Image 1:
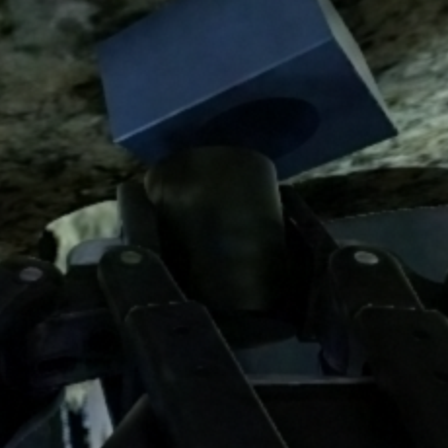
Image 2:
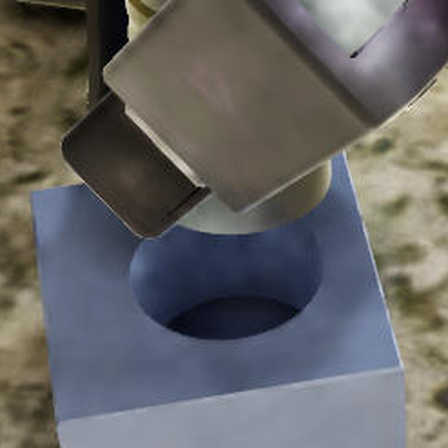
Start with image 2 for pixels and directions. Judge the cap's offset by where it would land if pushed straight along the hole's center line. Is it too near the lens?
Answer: No
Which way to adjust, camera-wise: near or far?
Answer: Near.
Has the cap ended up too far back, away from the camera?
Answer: Yes
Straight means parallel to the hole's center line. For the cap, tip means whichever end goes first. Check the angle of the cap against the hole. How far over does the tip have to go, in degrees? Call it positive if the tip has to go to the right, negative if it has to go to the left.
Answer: +3°
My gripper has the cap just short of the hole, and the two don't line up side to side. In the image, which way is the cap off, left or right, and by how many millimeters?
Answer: Right, 3.1 mm
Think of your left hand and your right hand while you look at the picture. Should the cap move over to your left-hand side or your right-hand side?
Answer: It should move over to the left-hand side.
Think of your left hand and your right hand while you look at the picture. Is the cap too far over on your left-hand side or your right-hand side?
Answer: It's too far over on the right-hand side.
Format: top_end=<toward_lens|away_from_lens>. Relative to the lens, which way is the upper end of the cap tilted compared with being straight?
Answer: top_end=away_from_lens
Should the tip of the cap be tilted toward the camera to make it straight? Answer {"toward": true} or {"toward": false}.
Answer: {"toward": false}
